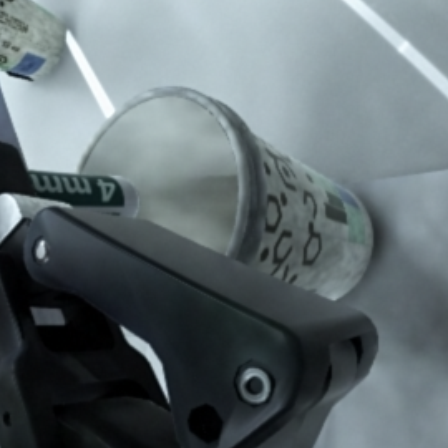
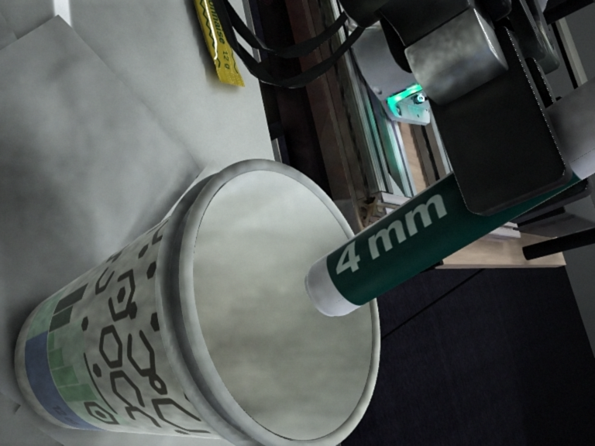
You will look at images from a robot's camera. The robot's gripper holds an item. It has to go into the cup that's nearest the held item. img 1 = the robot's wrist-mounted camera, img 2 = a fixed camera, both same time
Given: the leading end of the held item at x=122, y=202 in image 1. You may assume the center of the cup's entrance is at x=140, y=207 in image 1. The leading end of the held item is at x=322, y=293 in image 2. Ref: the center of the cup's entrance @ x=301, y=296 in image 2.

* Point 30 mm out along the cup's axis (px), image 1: x=72, y=190
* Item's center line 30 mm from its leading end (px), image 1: x=60, y=201
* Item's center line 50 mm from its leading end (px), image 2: x=466, y=204
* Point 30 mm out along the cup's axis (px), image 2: x=385, y=272
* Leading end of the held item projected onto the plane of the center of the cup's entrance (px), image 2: x=302, y=298
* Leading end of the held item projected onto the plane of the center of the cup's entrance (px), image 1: x=139, y=206

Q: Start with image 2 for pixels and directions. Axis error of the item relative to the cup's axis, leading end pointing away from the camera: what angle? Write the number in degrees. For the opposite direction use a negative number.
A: -2

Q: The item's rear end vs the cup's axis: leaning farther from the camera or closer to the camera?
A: Farther

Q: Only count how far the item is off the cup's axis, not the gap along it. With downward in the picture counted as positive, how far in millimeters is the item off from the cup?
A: +0.9 mm

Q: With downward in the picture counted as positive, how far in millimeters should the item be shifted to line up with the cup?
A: -0.9 mm

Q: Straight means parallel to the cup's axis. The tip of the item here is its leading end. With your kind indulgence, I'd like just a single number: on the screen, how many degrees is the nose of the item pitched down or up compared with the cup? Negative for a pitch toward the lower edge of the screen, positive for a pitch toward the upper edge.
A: -13°

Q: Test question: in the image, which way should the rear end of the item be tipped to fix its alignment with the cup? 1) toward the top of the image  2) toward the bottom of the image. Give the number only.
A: 2
